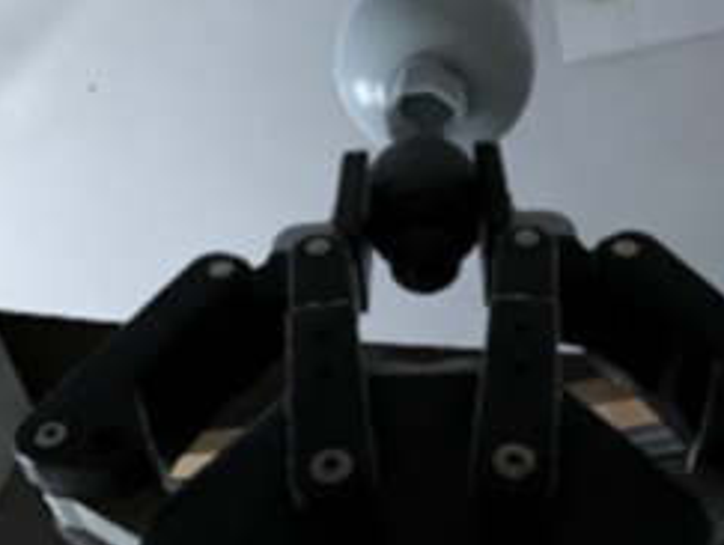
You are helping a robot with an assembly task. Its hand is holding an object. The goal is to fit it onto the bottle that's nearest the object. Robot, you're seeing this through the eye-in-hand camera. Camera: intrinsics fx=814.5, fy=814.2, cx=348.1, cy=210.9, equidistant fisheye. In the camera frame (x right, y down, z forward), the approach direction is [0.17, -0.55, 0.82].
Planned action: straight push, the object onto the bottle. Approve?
Not yet. Swing the object's tail end 6° to the left, pivoting on its leading end. Move the object 3.0 mm to the left and 4.1 mm toward the viewer. Then slide it straight on.
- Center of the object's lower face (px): (423, 181)
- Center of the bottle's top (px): (422, 122)
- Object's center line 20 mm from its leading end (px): (424, 227)
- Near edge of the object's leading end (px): (432, 133)
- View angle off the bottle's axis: 28°
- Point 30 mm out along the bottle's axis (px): (410, 179)
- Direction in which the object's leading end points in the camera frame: [0.06, -0.56, 0.83]
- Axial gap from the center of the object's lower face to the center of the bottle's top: 23.1 mm
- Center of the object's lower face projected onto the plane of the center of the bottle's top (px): (431, 137)
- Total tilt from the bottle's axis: 6°
